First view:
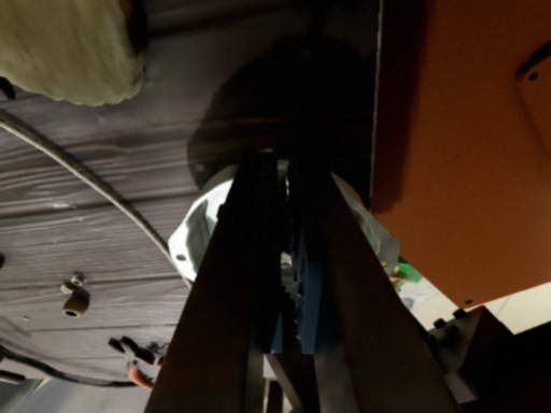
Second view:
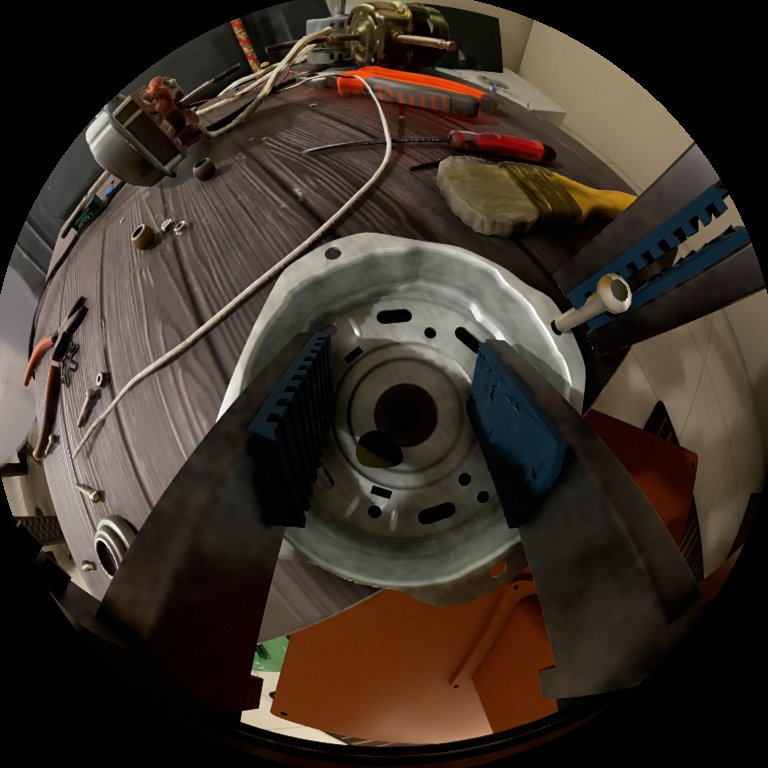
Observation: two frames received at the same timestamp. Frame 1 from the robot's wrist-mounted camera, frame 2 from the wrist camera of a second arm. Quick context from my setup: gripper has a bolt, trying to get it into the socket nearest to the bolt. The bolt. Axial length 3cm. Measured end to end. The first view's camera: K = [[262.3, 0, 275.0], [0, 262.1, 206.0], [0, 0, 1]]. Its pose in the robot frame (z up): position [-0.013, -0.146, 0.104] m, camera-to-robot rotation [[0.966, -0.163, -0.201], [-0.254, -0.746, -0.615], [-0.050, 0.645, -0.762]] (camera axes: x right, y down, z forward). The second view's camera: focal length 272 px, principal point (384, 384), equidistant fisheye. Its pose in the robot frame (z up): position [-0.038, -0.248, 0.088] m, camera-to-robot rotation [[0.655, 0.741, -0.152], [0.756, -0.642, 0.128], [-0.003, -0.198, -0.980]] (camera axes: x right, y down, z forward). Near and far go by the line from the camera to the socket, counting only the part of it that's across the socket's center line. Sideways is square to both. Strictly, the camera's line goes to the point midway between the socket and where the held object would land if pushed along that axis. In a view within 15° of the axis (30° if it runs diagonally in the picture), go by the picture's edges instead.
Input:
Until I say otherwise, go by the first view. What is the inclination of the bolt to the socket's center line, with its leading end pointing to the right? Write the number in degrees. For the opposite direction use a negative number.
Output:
-4
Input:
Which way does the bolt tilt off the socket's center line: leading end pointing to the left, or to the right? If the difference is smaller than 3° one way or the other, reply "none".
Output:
Left
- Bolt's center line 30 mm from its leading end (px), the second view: (619, 290)
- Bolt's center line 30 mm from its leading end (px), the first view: (283, 264)
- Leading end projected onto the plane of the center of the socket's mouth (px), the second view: (557, 327)
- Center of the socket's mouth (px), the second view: (557, 327)
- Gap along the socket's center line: 1.9 mm
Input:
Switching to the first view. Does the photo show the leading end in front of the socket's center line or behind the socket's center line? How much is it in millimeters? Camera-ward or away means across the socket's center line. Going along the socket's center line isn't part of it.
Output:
0.0 mm
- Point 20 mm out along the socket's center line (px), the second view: (602, 295)
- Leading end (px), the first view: (280, 178)
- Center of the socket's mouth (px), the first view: (281, 175)
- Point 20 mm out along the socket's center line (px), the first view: (278, 214)
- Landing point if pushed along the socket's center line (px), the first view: (280, 175)
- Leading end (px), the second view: (561, 324)
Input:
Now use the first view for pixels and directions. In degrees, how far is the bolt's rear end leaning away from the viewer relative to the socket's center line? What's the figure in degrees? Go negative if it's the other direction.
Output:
+17
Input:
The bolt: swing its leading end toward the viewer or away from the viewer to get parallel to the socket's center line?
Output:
Away
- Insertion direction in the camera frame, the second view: [0.00, 0.20, 0.98]
